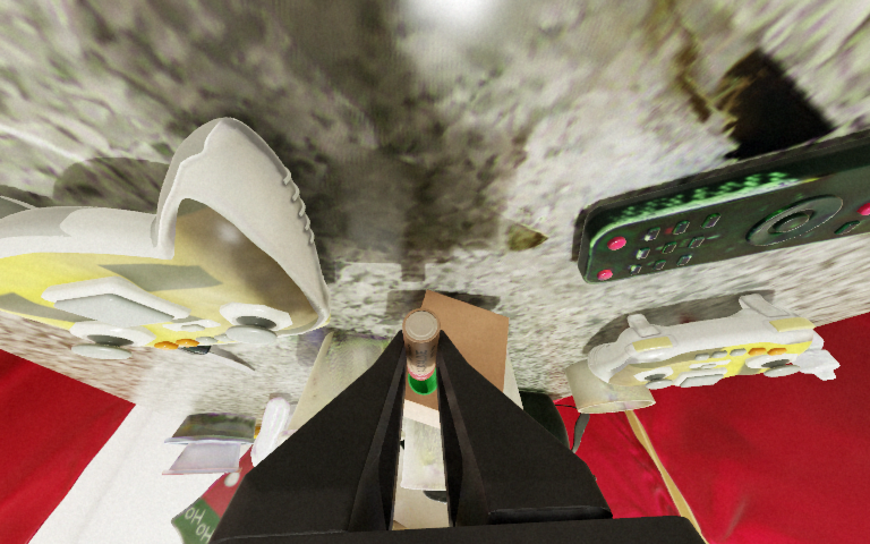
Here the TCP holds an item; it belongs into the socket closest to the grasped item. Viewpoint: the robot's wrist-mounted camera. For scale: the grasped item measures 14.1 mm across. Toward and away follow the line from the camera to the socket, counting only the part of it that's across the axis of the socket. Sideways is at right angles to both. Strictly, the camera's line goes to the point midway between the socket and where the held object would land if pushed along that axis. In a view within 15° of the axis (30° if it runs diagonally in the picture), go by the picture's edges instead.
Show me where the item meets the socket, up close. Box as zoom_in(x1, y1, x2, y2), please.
zoom_in(380, 310, 500, 430)
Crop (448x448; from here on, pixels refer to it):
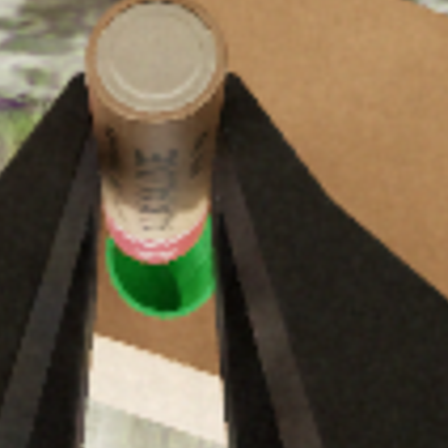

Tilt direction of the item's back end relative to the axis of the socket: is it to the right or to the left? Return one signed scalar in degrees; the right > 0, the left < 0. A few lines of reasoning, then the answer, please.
Leading end at (156, 212)
50 mm back along its center line: (156, 54)
If it were straight, that would be at (239, 56)
The difference has a component of 72.2 px to the left
At about 10.09 px/mm, that's 72.2 / 10.09 = 7.2 mm
Its back end leans asin(7.2 / 50) = 8° that way, so its leading end points to the right
=> -8

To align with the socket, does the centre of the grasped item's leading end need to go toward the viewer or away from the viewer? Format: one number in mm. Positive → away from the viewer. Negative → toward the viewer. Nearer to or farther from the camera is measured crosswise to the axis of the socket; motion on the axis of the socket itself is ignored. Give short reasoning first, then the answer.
Leading end at (156, 212), socket at (165, 253)
Gap along the axis ≈ 10.5 mm
Pushed straight in, it lands at (144, 234)
Its miss has a component of 3.9 px away from the viewer
Scale that way ≈ 6.86 px/mm
Offset = 3.9 / 6.86 = 0.6 mm
=> -0.6

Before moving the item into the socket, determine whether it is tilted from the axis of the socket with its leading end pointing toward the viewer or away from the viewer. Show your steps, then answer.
Leading end at (156, 212)
50 mm back along its center line: (156, 54)
If it were straight, that would be at (239, 56)
The difference has a component of 39.2 px toward the viewer
At about 9.06 px/mm, that's 39.2 / 9.06 = 4.3 mm
Its back end leans asin(4.3 / 50) = 5° that way, so its leading end points away from the viewer
=> away

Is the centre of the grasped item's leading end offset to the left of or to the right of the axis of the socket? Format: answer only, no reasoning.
left

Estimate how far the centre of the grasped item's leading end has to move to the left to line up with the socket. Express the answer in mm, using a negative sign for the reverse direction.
-4.0

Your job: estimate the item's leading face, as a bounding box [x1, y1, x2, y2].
[106, 163, 206, 266]

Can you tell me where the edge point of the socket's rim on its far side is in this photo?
(191, 206)

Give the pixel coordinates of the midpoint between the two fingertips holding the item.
(155, 112)

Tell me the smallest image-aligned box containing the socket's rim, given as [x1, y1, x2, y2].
[112, 198, 217, 311]

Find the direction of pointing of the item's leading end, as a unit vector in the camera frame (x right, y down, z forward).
[-0.04, 0.61, 0.79]

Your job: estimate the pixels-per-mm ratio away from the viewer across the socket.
6.9

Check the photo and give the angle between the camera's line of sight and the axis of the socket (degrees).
18

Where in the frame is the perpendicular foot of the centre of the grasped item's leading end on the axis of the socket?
(178, 232)

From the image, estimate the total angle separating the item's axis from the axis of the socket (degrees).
10
